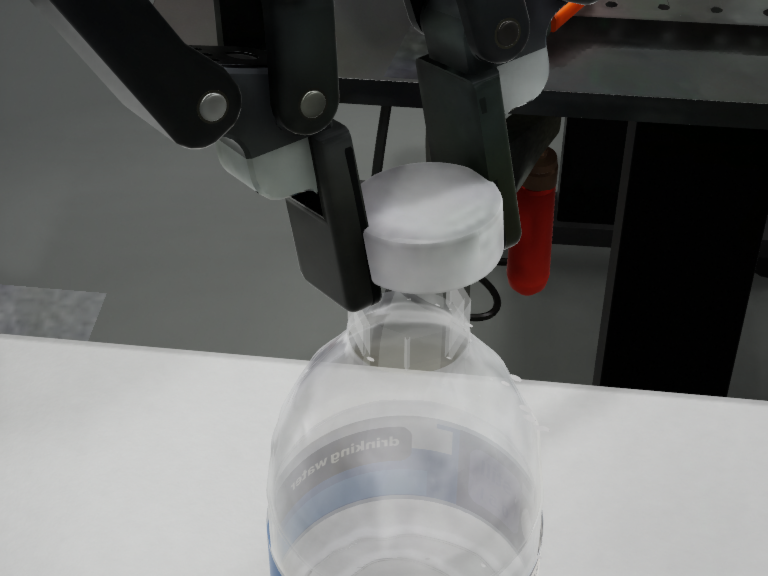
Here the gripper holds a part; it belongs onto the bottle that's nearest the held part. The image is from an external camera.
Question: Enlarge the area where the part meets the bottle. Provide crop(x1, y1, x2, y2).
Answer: crop(260, 100, 560, 400)
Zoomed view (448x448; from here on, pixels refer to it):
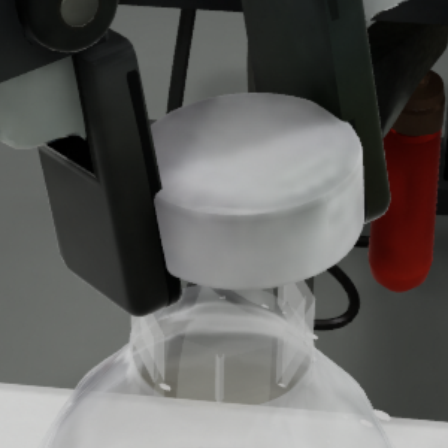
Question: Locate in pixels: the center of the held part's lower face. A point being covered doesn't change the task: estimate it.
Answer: (250, 226)
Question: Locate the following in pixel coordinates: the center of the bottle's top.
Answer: (221, 296)
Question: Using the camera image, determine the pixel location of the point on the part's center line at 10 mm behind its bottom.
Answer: (246, 162)
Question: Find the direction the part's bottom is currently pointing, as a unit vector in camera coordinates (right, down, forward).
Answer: [0.07, 0.81, 0.58]
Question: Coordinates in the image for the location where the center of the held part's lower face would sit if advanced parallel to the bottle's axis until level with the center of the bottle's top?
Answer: (248, 283)
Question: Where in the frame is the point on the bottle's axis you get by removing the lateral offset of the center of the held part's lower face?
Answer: (222, 239)
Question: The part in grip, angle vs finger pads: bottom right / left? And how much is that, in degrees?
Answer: left, 1°
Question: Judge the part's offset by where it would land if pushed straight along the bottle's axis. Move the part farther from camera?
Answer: No
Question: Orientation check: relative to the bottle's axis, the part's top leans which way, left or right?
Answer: left
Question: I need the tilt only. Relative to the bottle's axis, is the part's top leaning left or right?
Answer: left
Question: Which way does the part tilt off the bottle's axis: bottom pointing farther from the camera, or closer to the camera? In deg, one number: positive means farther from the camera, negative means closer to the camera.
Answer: -6
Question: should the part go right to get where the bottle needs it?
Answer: no
